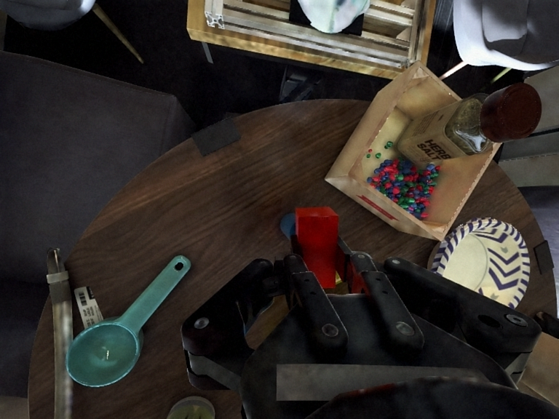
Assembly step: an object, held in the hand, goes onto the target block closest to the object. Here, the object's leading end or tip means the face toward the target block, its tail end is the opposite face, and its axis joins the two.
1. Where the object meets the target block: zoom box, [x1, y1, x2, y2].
[280, 170, 400, 290]
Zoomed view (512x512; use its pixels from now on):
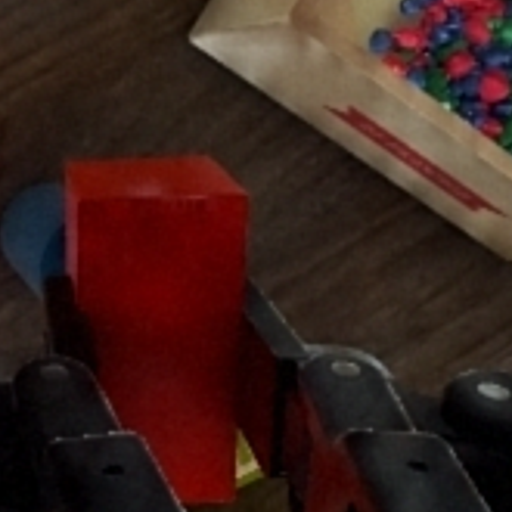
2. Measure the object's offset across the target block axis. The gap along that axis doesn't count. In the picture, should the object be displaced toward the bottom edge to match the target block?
No
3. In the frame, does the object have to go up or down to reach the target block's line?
It has to go up in the frame.
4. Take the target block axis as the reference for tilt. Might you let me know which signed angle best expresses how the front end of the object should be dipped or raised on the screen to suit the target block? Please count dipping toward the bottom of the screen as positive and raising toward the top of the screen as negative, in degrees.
+9°
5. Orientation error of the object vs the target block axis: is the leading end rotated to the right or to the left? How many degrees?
8° right
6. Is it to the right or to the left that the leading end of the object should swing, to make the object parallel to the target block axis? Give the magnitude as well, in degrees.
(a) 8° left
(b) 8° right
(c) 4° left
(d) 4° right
a
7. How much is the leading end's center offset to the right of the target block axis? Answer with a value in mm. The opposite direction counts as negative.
3
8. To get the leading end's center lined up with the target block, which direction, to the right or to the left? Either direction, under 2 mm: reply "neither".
left
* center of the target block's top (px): x=102, y=273
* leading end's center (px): x=135, y=294
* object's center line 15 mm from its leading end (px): x=148, y=324
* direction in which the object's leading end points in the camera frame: [-0.01, -0.24, 0.97]
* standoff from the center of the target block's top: 14 mm
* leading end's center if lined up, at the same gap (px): x=120, y=287
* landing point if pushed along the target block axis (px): x=116, y=280
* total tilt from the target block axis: 12°
